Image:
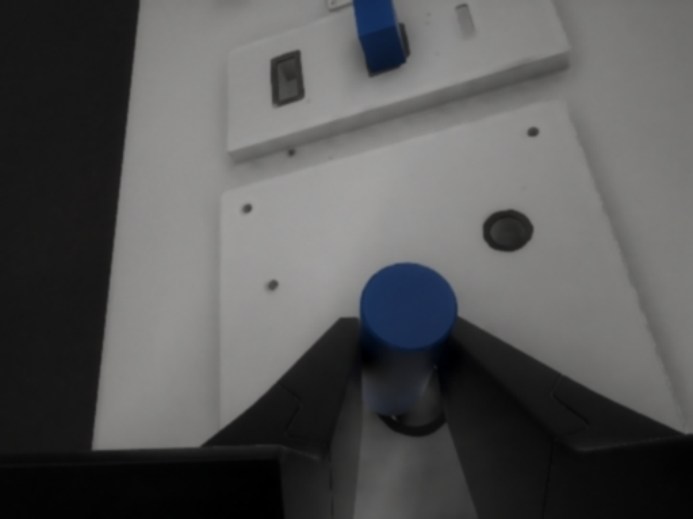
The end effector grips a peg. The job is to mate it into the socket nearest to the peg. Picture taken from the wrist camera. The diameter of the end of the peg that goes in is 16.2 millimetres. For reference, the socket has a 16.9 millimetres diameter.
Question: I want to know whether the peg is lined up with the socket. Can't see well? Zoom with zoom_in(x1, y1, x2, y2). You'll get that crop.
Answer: zoom_in(190, 249, 460, 519)
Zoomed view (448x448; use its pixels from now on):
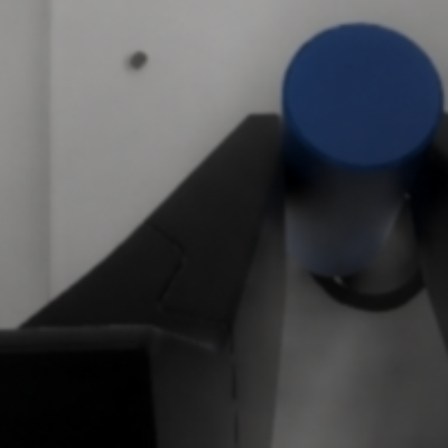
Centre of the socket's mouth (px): [371, 235]
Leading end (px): [332, 222]
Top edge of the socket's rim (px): [368, 179]
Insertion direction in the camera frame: [0.30, 0.40, 0.86]
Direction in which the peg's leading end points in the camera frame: [0.01, 0.47, 0.88]
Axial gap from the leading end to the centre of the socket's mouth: 4.2 mm
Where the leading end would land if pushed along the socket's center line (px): [338, 228]
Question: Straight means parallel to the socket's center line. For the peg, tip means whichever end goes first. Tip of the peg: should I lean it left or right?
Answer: Right.
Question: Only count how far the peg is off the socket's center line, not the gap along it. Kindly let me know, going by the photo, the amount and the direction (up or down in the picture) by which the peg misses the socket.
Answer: Up, 1.4 mm
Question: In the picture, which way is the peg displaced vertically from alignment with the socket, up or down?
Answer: Up
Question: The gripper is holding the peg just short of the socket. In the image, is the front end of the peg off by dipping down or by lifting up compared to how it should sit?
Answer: down
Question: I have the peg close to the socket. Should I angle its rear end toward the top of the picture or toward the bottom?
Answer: Bottom
